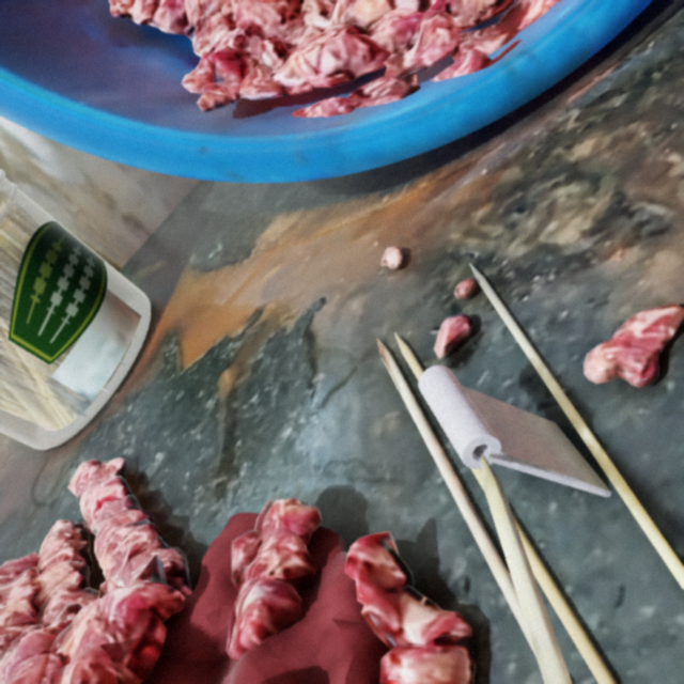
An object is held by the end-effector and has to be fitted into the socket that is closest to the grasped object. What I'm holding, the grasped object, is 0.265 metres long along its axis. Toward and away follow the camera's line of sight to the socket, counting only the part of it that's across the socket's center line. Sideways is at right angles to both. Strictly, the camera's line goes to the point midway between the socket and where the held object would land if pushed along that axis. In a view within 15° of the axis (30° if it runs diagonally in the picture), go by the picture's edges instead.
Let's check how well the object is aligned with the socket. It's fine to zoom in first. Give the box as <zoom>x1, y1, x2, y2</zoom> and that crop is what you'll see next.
<zoom>440, 410, 550, 520</zoom>
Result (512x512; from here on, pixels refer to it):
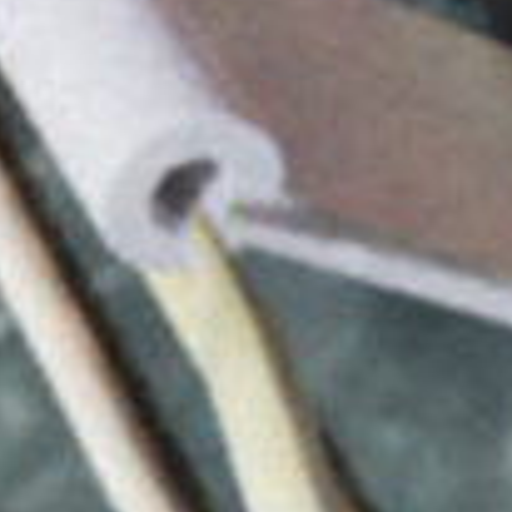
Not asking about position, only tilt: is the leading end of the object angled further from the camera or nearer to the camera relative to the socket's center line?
Further
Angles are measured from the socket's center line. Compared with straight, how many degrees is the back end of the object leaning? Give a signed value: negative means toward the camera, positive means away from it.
-14.0°
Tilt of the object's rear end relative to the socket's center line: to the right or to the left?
Left
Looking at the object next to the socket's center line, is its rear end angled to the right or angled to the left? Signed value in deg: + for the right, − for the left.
-7.5
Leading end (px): (195, 209)
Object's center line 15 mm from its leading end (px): (241, 345)
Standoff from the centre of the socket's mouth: 1.2 mm
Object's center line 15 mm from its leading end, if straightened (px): (299, 371)
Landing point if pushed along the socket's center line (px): (188, 197)
